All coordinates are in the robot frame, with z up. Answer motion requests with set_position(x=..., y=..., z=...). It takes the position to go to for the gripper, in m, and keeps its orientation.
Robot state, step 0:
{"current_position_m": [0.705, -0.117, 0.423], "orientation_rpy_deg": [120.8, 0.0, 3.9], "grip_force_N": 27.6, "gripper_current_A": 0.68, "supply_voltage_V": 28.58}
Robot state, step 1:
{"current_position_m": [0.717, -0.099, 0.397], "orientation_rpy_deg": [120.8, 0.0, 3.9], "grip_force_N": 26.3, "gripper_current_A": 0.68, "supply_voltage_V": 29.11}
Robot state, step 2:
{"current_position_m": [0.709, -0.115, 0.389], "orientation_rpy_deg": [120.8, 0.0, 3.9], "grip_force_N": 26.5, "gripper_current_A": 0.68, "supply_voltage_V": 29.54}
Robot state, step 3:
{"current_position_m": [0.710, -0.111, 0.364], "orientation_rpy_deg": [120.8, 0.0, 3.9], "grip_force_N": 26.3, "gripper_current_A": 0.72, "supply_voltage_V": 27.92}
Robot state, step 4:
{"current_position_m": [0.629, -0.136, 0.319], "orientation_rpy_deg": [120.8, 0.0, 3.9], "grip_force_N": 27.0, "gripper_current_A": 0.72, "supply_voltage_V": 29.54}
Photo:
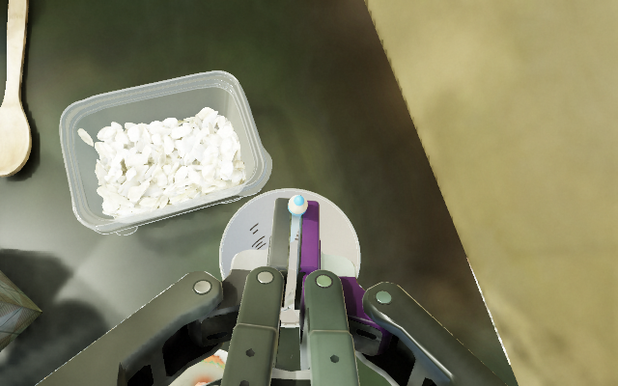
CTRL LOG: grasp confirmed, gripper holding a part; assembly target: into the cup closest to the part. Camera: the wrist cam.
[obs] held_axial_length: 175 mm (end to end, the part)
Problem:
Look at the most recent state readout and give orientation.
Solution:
[120.8, 0.0, 3.9]
